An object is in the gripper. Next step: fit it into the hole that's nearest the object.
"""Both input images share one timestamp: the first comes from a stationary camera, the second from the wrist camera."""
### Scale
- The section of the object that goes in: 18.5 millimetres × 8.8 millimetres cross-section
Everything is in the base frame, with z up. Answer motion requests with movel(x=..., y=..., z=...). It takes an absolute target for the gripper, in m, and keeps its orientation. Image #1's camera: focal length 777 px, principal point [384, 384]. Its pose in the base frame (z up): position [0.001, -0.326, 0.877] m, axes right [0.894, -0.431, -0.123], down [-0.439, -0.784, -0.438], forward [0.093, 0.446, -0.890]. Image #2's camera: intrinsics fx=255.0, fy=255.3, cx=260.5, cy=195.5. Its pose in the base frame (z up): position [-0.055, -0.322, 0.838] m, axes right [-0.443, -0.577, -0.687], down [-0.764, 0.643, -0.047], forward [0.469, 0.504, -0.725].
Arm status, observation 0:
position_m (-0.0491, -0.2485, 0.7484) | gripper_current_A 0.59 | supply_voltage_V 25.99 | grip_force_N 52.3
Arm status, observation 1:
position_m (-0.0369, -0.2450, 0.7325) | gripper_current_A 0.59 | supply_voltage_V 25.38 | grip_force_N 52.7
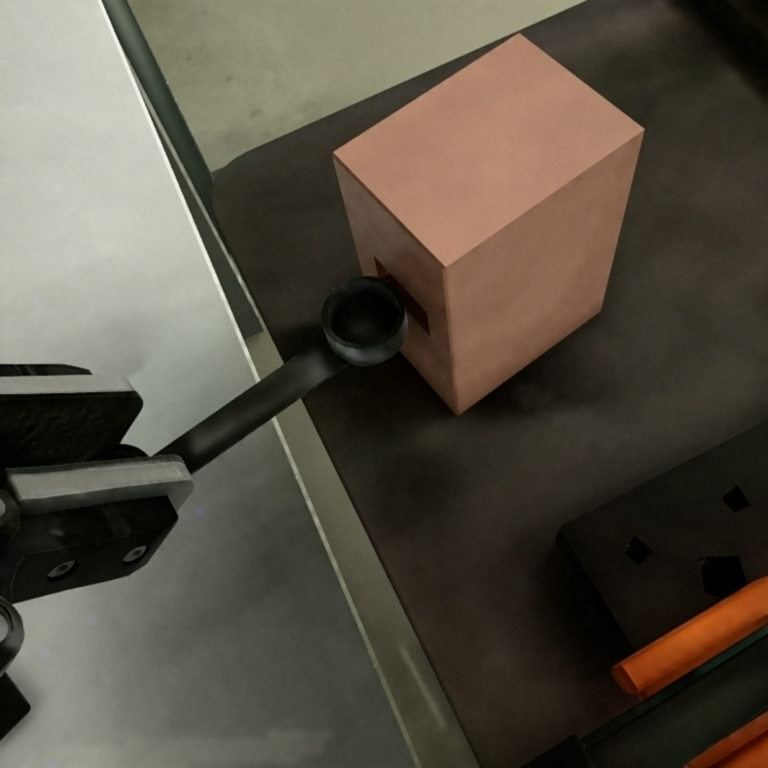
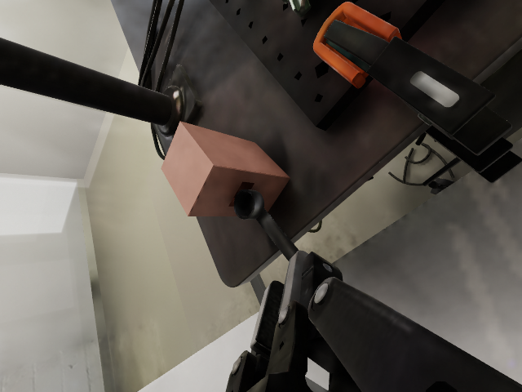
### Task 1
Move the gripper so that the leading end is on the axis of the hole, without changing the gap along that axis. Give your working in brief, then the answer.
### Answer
Now at (-0.0369, -0.2450, 0.7325)
Move by (-0.0001, 0.0007, -0.0016)
x: -0.0369 - 0.0001 = -0.0370
y: -0.2450 + 0.0007 = -0.2443
z: 0.7325 - 0.0016 = 0.7309
So: movel(x=-0.0370, y=-0.2443, z=0.7309)
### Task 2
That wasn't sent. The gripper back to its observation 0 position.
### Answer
movel(x=-0.0491, y=-0.2485, z=0.7484)
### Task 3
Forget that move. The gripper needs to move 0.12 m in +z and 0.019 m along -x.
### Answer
movel(x=-0.0559, y=-0.2450, z=0.8525)
